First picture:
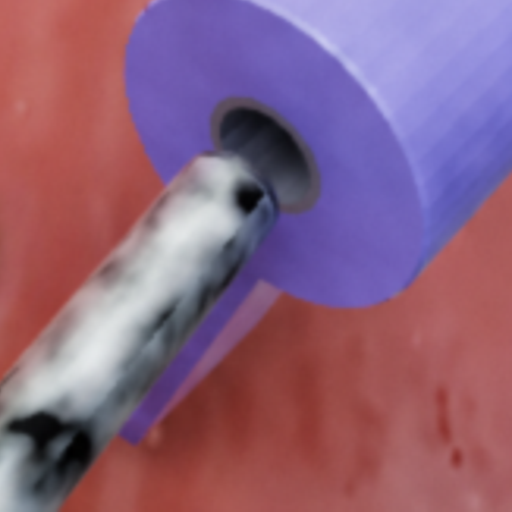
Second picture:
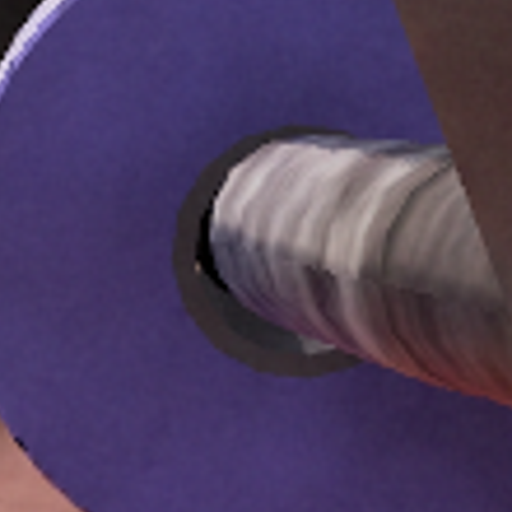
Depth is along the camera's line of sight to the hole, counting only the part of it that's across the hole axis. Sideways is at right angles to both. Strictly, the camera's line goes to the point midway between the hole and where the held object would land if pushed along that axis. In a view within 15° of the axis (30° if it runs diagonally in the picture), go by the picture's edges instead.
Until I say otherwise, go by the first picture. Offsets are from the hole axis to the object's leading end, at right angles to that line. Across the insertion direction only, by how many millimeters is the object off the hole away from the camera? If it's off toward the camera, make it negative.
-1.6 mm

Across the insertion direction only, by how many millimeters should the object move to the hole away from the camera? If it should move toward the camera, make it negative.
+1.6 mm

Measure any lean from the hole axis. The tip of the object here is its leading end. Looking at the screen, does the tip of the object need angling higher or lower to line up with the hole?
Lower
